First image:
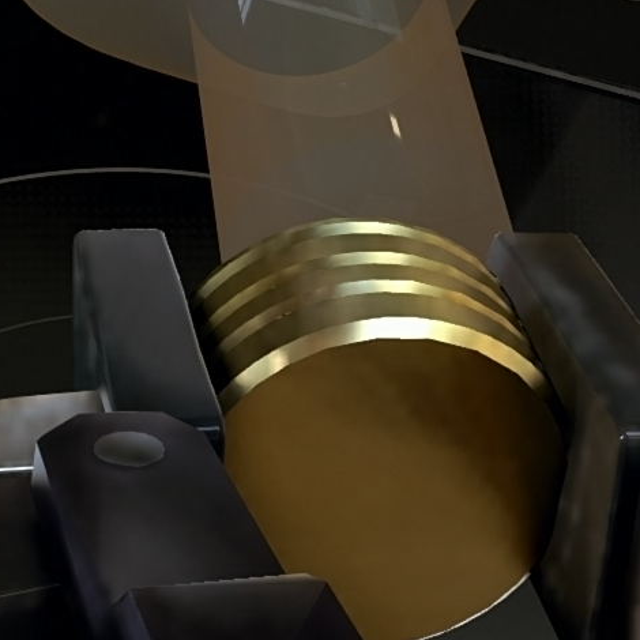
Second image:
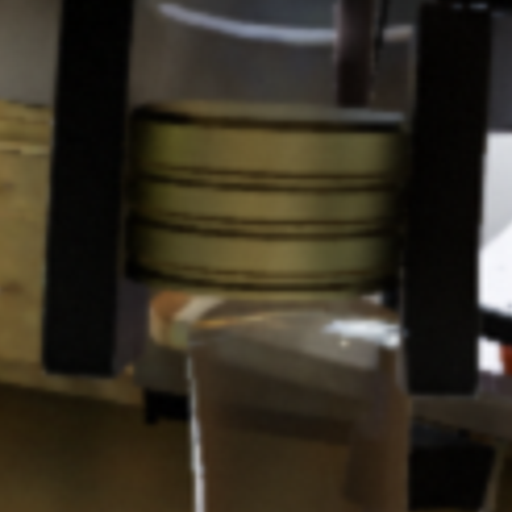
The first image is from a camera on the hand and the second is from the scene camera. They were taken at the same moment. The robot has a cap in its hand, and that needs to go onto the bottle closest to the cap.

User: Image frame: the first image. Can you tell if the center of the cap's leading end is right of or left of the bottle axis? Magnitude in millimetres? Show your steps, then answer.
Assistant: Leading end at [338, 381], bottle at [370, 277]
Gap along the axis ≈ 9.1 mm
Pushed straight on, it lands at [324, 304]
Its miss has a component of 50.3 px left
Scale that way ≈ 11.81 px/mm
Offset = 50.3 / 11.81 = 4.3 mm
Answer: Left, 4.3 mm

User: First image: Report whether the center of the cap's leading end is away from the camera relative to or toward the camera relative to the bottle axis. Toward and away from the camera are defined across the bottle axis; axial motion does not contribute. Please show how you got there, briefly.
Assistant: The first image: leading end at [338, 381], bottle at [370, 277]
The second image: leading end at [266, 271], bottle at [300, 336]
Let g be the gap along the axis, d the offset away from the first image's camera, and s the offset to the right in the first image
s ≈ -4.3 mm
In the first image it looks 7.9 mm out along the axis: 0.7 g + 0.71 d + 0.01 s = 7.9
In the second image it looks 6.6 mm out along the axis: 0.89 g - 0.45 d + 0.11 s = 6.6
Solving: g = 9.1 mm, d = 2.2 mm
Answer: Away

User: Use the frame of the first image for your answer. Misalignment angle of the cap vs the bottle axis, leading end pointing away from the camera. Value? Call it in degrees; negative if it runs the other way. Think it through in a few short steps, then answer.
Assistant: If it were straight, the cap would be seen about 48° from end-on
It's seen about 35° from end-on
Its tail end leans 48 - 35 = 13° toward the camera, so its leading end points away from the camera
Answer: 13

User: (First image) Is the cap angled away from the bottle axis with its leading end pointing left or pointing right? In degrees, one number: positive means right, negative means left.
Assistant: -4

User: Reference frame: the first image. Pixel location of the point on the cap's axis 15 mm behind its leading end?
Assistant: [373, 488]

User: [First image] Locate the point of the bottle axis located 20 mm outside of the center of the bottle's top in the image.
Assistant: [407, 455]

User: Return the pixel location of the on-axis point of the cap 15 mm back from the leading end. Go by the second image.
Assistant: [272, 126]

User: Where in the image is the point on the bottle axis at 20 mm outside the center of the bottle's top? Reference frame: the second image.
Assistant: [303, 162]

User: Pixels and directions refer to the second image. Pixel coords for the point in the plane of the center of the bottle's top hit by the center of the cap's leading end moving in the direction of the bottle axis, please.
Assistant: [266, 349]

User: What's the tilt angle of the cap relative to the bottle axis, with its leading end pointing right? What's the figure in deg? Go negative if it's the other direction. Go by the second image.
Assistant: -2

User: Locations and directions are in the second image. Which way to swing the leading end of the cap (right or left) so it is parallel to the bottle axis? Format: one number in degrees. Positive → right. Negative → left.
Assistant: 2

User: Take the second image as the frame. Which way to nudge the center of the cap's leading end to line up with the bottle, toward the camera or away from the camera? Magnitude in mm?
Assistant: Away, 3.1 mm
